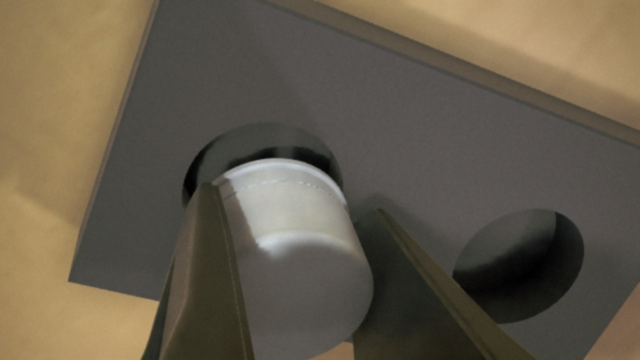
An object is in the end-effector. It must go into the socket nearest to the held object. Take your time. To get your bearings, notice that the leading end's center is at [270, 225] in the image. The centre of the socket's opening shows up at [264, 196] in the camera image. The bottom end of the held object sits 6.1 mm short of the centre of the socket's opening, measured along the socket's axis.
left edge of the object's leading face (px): [191, 243]
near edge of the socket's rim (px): [247, 123]
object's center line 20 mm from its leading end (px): [285, 292]
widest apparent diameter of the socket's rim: 162 px
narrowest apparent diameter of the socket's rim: 139 px
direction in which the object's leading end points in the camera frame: [-0.19, -0.54, 0.82]
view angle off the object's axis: 38°
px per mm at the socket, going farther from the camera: 4.2
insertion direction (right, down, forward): [-0.18, -0.47, 0.87]
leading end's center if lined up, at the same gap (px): [267, 211]
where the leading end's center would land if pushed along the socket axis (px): [266, 210]
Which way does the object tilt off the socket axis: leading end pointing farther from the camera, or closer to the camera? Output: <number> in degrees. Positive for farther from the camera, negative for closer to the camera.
-5
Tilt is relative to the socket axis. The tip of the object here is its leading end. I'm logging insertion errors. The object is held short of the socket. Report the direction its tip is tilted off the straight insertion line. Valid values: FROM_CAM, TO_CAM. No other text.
TO_CAM
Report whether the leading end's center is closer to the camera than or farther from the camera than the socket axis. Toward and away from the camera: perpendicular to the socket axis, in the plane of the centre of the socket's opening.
farther
